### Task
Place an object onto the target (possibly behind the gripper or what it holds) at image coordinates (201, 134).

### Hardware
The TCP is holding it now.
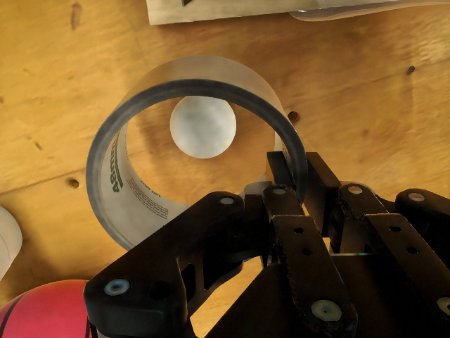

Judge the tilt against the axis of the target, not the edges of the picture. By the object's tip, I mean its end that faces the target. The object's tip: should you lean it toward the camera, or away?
away
